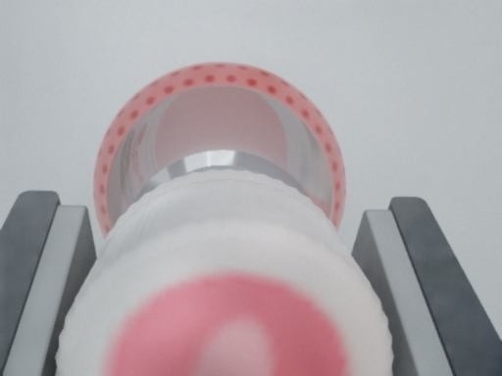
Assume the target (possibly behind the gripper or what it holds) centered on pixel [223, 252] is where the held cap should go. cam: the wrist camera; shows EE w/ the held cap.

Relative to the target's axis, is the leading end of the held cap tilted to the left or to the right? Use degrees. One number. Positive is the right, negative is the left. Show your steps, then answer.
Leading end at (224, 292)
10 mm back along its center line: (226, 337)
If it were straight, that would be at (225, 328)
The difference has a component of 0.6 px to the right
At about 10.01 px/mm, that's 0.6 / 10.01 = 0.1 mm
Its tail end leans asin(0.1 / 10) = 1° that way, so its leading end points to the left
So: -1
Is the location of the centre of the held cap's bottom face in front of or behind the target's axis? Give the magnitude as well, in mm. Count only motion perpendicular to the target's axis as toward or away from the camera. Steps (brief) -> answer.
Leading end at (224, 292), target at (223, 252)
Gap along the axis ≈ 15.5 mm
Pushed straight on, it lands at (222, 254)
Its miss has a component of 1.2 px away from the viewer
Scale that way ≈ 6.49 px/mm
Offset = 1.2 / 6.49 = 0.2 mm
So: behind, 0.2 mm
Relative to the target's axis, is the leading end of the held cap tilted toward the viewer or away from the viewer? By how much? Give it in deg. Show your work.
If it were straight, the held cap would be seen about 21° from end-on
It's seen about 26° from end-on
Its tail end leans 26 - 21 = 5° away from the viewer, so its leading end points toward the viewer
So: toward, 5 degrees
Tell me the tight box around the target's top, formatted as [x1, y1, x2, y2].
[119, 150, 325, 348]
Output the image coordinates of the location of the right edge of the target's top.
(326, 247)
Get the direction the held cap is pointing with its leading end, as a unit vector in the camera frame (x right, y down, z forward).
[-0.08, -0.26, 0.96]
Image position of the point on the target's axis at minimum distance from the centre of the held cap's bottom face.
(225, 290)
